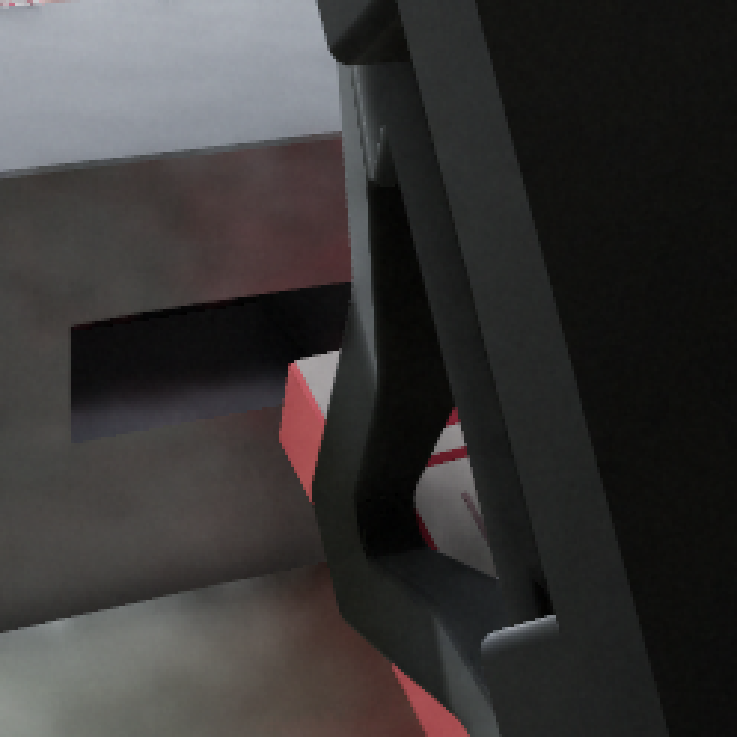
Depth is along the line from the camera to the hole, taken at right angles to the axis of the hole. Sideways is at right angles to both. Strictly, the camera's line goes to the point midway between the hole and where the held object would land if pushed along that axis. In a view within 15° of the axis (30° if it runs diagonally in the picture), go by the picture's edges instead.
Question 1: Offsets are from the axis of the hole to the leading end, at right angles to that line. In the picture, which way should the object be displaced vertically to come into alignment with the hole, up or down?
Down
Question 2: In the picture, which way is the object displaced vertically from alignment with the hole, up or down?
Up
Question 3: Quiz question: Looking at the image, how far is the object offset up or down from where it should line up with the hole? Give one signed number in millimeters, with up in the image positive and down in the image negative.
+13.9 mm
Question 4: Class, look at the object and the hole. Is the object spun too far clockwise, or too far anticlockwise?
anticlockwise
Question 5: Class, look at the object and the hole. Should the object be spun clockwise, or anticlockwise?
clockwise
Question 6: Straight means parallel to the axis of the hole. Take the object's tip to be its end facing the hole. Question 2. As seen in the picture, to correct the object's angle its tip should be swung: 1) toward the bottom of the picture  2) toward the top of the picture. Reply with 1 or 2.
1
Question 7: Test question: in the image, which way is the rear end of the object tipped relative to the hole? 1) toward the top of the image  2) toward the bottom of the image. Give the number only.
2
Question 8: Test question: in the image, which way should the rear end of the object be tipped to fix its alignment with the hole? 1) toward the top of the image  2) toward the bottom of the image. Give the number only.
1
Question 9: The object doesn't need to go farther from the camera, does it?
No, it doesn't.
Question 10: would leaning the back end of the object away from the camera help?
no
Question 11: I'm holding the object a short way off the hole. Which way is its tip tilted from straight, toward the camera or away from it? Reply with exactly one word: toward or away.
toward
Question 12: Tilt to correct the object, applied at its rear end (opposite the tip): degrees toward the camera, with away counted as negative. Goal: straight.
14°
